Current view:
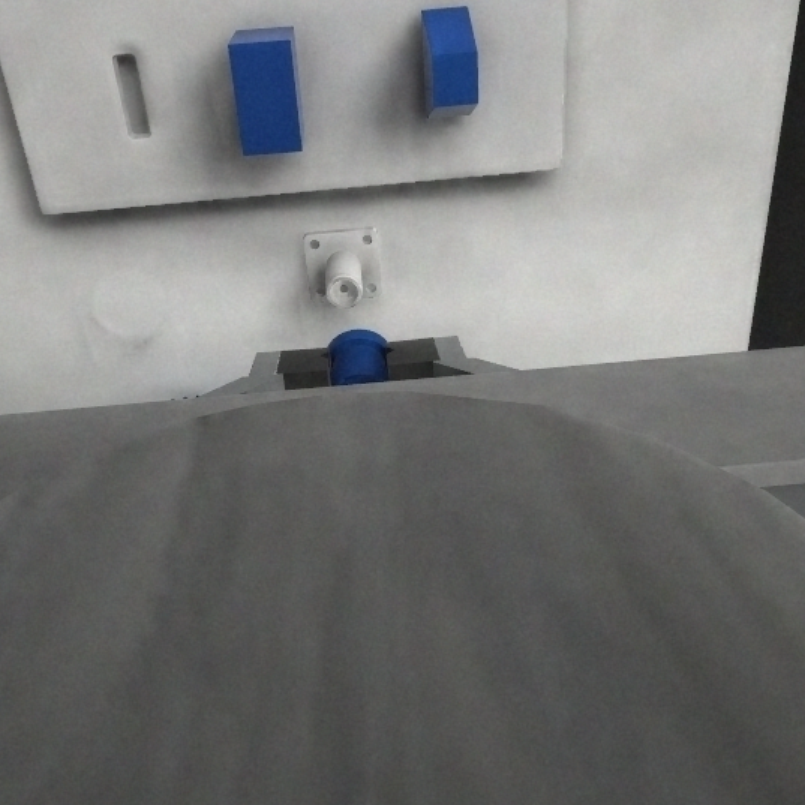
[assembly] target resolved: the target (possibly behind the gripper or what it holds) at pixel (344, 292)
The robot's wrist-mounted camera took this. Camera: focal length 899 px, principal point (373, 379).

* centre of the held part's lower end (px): (358, 354)
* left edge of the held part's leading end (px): (325, 356)
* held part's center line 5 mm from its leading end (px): (359, 369)
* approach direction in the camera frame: [-0.04, -0.50, 0.86]
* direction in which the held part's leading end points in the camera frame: [-0.05, -0.63, 0.78]
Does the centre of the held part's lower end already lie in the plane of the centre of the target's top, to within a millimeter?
no
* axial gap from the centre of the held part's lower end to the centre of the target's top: 21.7 mm
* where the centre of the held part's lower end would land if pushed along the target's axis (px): (356, 308)
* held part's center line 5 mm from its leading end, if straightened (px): (359, 366)
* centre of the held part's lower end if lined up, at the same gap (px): (345, 337)
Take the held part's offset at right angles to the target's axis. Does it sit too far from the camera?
Yes.
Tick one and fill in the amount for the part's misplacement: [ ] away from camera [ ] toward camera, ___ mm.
Away from camera, 4.1 mm
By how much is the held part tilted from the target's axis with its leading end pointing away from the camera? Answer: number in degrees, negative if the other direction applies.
-9
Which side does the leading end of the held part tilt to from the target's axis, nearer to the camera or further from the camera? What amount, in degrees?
9° nearer
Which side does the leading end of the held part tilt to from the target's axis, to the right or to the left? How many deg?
1° left
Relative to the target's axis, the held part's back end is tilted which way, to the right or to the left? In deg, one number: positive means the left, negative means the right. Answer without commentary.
-1
